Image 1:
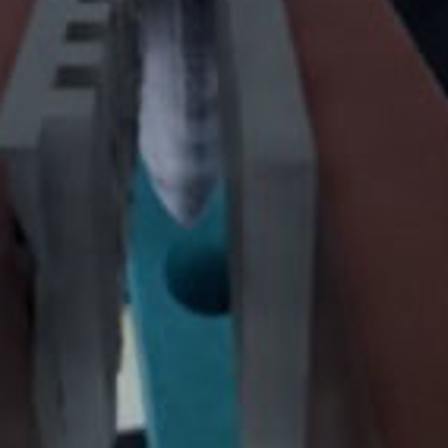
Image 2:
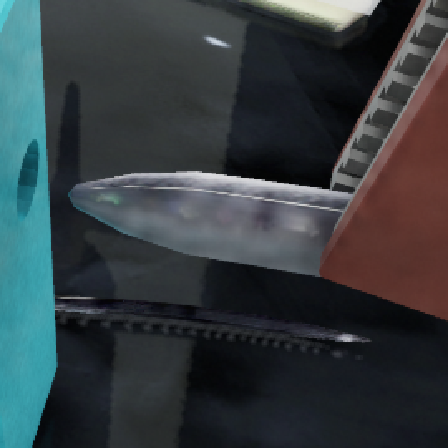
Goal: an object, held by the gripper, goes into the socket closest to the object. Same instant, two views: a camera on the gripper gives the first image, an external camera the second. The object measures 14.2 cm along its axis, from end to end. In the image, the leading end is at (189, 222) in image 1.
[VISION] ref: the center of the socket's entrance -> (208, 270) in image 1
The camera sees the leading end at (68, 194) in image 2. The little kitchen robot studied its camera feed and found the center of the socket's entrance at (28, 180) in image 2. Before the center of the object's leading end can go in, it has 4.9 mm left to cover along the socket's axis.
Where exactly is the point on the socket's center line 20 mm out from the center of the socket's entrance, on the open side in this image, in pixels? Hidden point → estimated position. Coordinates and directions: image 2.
(180, 209)

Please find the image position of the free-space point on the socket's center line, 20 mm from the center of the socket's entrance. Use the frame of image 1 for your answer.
(209, 156)

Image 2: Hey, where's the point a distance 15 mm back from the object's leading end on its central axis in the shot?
(181, 213)

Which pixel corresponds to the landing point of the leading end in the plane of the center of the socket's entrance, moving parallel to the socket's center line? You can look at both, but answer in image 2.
(32, 187)

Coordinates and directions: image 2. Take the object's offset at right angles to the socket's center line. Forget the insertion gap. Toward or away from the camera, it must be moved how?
Toward the camera

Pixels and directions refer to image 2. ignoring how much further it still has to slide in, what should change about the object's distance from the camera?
make it closer

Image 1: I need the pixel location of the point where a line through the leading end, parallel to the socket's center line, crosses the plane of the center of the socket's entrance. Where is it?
(189, 248)

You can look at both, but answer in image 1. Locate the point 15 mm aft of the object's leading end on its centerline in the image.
(186, 137)

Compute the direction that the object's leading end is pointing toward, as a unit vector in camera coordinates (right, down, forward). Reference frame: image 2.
[-0.95, -0.17, 0.27]
